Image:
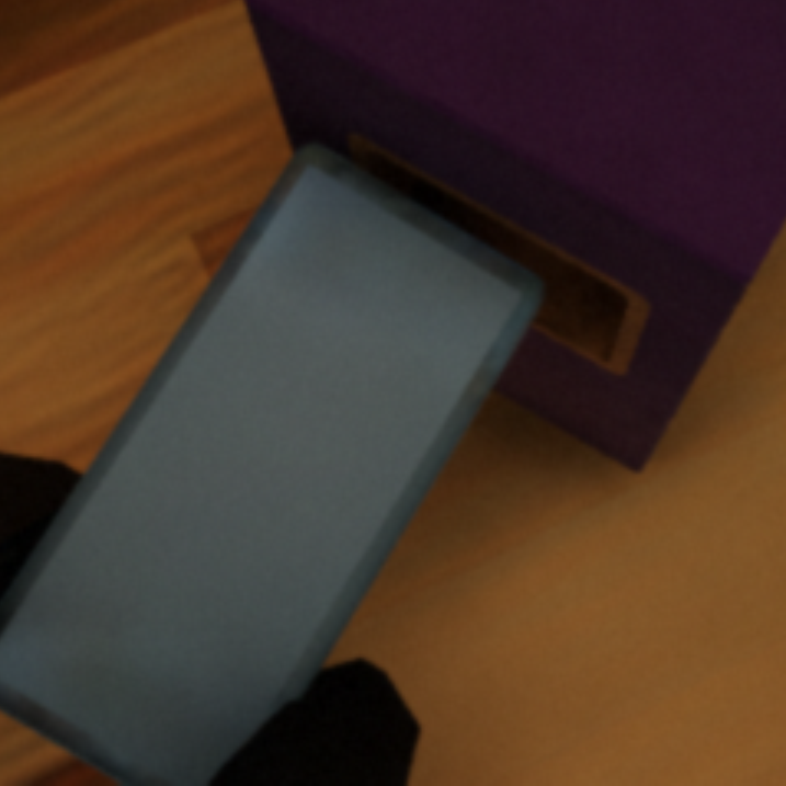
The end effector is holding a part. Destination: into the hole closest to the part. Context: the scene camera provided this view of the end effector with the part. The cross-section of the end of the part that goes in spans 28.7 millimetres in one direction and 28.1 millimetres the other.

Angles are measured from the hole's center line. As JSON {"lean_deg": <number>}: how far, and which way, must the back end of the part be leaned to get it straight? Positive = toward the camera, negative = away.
{"lean_deg": 3}
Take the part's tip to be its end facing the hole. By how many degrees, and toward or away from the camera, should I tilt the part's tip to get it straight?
3 degrees, away from the camera.
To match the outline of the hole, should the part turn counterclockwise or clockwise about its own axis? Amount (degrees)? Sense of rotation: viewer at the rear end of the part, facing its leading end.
6 deg counterclockwise
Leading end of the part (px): (427, 234)
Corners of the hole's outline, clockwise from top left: (365, 145), (630, 296), (608, 365), (383, 235)
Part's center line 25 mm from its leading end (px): (298, 439)
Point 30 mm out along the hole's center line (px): (343, 511)
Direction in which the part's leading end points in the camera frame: [0.51, -0.84, 0.18]
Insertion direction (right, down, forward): [0.50, -0.83, 0.24]
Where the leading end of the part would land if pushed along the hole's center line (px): (432, 225)
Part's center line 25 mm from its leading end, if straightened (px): (298, 438)
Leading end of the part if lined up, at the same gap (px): (490, 271)
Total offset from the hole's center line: 7.7 mm
